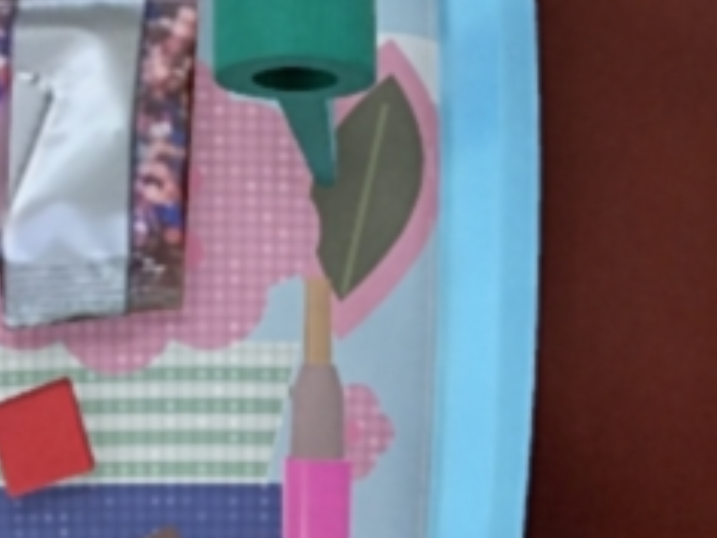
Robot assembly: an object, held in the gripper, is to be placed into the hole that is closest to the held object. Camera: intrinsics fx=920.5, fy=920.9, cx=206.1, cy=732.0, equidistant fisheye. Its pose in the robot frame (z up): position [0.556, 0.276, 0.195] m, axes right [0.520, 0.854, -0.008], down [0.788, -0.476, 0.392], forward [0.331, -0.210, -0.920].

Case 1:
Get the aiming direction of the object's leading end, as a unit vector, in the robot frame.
[-0.86, 0.51, -0.03]
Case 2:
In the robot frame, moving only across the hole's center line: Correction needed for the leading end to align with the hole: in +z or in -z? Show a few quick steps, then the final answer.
Move right ≈ -2.2 mm, along [0.51, 0.85, 0.10]
Move away from the camera ≈ 2.6 mm, along [0.05, 0.08, -1.00]
z: -2.2 × 0.1 + 2.6 × -1.0 = -2.8 mm
Final answer: -z
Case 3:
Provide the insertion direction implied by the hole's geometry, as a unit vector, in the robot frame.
[-0.86, 0.52, 0.00]
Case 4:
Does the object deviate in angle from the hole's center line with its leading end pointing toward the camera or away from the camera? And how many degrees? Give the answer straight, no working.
away, 1°
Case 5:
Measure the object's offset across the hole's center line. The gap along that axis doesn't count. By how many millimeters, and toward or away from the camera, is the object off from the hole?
2.6 mm toward the camera.
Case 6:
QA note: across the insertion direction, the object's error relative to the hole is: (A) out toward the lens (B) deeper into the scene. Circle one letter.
A
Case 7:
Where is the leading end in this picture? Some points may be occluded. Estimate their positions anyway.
[317, 279]
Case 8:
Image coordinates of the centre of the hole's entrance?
[295, 79]
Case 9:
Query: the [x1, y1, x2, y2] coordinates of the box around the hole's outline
[250, 67, 338, 91]
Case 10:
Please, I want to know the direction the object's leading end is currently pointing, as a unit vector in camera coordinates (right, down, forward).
[-0.01, -0.93, -0.37]
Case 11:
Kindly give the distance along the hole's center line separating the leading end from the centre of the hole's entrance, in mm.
22.9 mm
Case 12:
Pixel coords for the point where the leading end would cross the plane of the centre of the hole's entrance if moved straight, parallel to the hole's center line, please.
[316, 72]
